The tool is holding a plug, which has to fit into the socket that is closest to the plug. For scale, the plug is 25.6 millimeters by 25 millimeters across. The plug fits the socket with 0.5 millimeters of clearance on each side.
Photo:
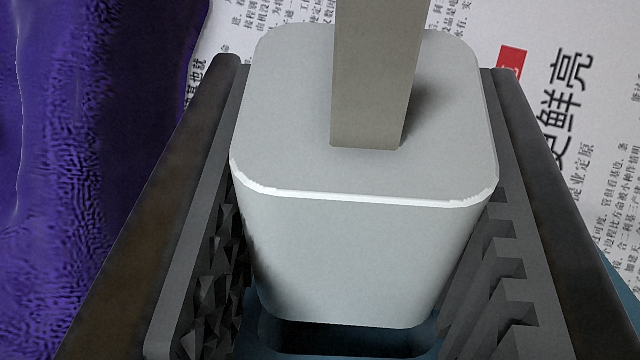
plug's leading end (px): (347,243)
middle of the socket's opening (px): (347,290)
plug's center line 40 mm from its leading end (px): (375,7)
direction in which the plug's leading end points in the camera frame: [-0.01, 0.61, 0.79]
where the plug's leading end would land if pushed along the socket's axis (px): (346,289)
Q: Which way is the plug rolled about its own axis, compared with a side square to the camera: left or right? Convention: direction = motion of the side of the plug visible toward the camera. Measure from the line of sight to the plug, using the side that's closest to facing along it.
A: right
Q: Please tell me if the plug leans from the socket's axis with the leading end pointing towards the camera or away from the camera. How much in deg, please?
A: away, 24°
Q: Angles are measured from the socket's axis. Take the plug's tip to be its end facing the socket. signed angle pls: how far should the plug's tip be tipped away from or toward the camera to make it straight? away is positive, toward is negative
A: -24°
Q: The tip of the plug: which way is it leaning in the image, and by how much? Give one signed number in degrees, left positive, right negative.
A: 3°
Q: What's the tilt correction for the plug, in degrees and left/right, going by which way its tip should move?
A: 3° right
